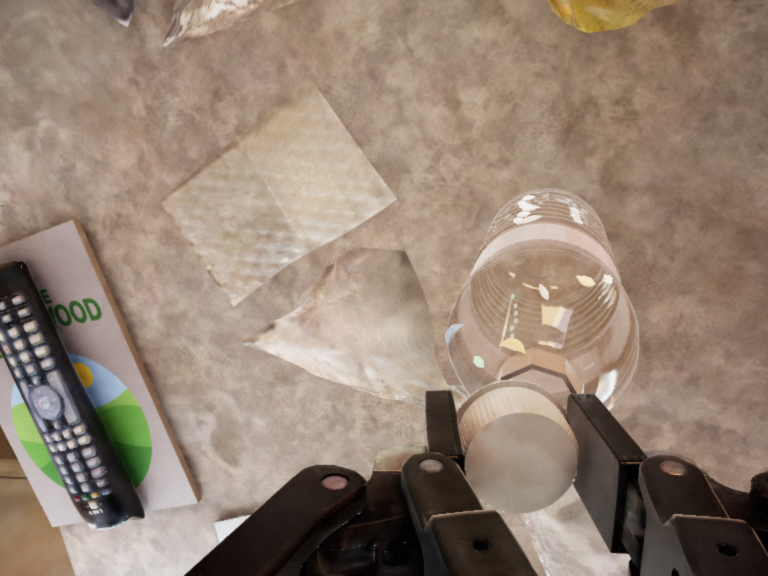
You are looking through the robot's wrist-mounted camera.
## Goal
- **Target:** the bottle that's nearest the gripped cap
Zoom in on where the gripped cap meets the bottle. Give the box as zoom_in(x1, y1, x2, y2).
zoom_in(400, 290, 610, 500)
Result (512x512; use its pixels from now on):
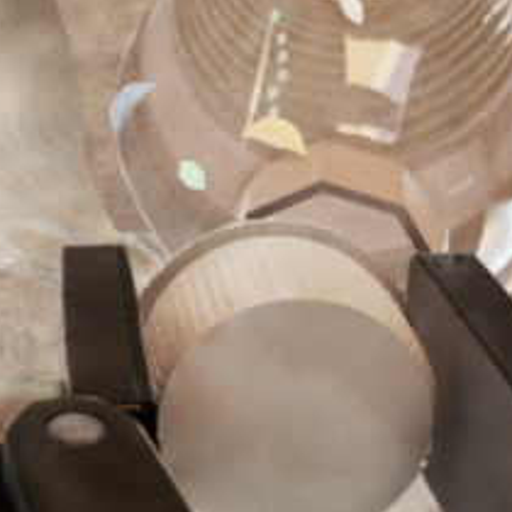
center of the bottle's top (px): [332, 279]
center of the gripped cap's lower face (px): [267, 349]
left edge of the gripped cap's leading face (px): [125, 344]
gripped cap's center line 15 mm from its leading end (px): [294, 421]
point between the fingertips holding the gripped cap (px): [263, 334]
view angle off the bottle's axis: 28°
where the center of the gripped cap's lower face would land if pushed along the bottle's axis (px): [275, 294]
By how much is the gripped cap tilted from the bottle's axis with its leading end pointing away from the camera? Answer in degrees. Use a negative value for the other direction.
5
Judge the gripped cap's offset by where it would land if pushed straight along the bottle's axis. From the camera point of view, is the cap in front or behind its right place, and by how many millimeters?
Behind, 2.9 mm
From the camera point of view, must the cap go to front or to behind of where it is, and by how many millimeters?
To front, 2.9 mm
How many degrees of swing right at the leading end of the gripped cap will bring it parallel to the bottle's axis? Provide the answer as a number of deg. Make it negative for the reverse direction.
13
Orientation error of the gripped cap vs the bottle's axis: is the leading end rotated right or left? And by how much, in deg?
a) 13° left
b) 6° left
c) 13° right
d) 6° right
a
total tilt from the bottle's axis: 14°
